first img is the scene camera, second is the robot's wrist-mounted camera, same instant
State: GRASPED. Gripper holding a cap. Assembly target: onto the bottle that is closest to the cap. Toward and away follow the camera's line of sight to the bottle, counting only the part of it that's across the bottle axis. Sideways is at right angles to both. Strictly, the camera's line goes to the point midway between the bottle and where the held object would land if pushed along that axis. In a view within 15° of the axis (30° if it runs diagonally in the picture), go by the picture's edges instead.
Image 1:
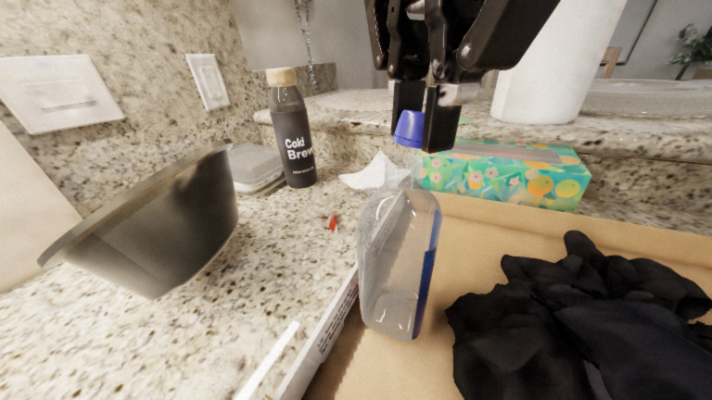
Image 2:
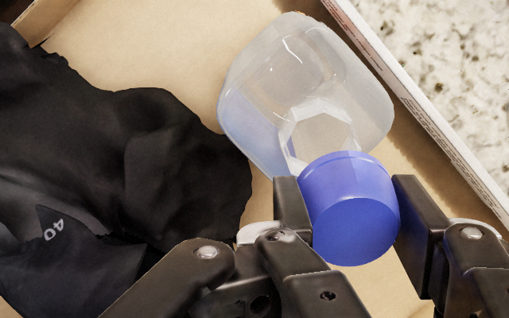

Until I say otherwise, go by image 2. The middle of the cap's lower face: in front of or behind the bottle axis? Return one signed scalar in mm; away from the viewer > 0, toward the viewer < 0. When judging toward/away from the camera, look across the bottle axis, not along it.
+15
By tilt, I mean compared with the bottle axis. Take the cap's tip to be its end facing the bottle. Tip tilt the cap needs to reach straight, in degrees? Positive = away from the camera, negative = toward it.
+13°
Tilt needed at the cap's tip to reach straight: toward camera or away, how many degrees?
Away, 13°
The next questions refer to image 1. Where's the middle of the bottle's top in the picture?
[403, 159]
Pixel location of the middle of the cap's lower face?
[415, 145]
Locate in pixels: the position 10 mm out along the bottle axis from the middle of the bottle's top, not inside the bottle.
[404, 144]
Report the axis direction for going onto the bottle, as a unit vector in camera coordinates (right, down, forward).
[0.06, 0.84, 0.54]
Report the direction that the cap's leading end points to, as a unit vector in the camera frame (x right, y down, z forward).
[-0.14, 0.90, 0.42]
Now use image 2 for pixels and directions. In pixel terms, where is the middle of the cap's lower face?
[341, 191]
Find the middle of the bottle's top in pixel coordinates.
[321, 147]
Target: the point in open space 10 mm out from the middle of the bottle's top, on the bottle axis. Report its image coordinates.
[325, 155]
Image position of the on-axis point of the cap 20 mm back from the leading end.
[353, 230]
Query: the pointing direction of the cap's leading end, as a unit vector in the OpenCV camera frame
[-0.04, -0.51, 0.86]
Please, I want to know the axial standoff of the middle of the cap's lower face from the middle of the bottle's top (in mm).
5 mm
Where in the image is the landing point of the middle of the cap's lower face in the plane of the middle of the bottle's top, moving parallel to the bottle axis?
[338, 185]
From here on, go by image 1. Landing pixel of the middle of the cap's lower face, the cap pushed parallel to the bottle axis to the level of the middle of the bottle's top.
[414, 152]
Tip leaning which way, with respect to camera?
Toward the camera.
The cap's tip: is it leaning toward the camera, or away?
toward
